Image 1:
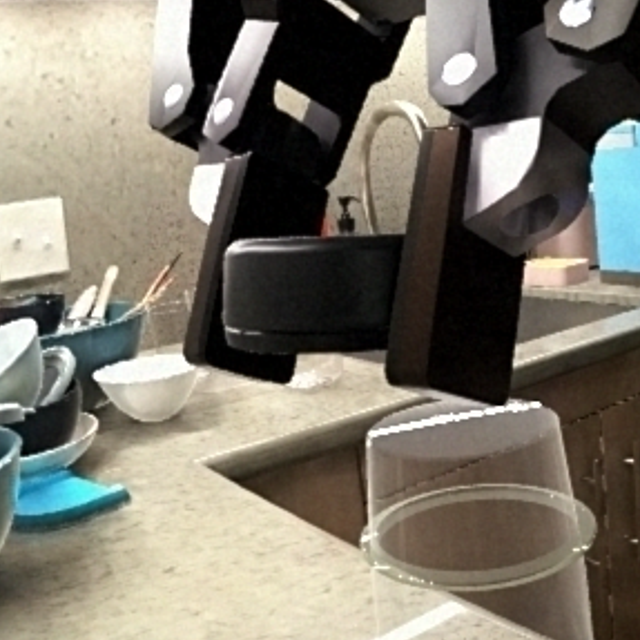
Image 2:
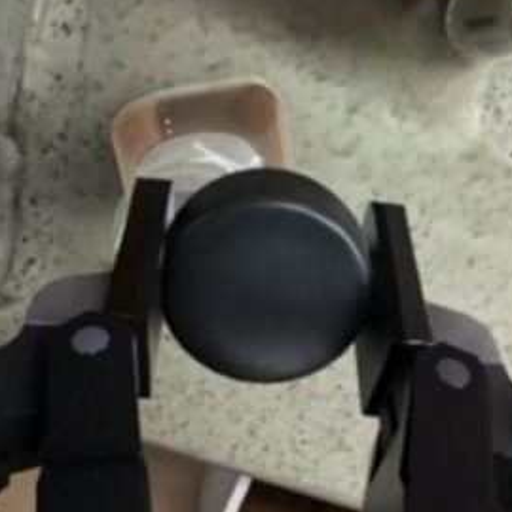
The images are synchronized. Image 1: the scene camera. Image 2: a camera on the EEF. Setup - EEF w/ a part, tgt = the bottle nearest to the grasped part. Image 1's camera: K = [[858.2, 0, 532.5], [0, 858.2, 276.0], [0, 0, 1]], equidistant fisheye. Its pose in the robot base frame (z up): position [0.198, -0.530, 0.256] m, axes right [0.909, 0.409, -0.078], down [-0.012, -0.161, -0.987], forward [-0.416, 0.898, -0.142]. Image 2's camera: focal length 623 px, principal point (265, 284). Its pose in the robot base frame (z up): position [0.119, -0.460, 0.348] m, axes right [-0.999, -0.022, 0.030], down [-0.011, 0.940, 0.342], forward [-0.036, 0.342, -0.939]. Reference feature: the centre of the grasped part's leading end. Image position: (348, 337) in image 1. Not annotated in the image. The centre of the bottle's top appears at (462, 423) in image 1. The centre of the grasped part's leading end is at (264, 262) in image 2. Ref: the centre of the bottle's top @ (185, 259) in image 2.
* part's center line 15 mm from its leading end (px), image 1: (344, 244)
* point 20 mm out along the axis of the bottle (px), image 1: (450, 300)
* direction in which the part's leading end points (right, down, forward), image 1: [0.03, 1.00, 0.05]
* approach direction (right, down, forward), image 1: [0.08, 0.99, 0.14]
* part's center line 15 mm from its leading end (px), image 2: (266, 296)
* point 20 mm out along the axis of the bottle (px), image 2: (175, 291)
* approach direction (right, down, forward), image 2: [-0.03, -0.34, 0.94]
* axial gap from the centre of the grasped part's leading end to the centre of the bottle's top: 14.7 mm
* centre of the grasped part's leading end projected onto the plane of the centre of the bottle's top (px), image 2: (262, 242)
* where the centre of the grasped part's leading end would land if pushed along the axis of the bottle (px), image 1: (359, 424)

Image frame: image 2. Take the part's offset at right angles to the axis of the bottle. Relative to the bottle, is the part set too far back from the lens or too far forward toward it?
Too far forward toward the lens, 6.1 mm.

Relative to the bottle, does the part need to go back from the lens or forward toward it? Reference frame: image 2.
Back from the lens, 6.1 mm.

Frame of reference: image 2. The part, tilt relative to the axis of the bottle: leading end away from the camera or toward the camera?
toward
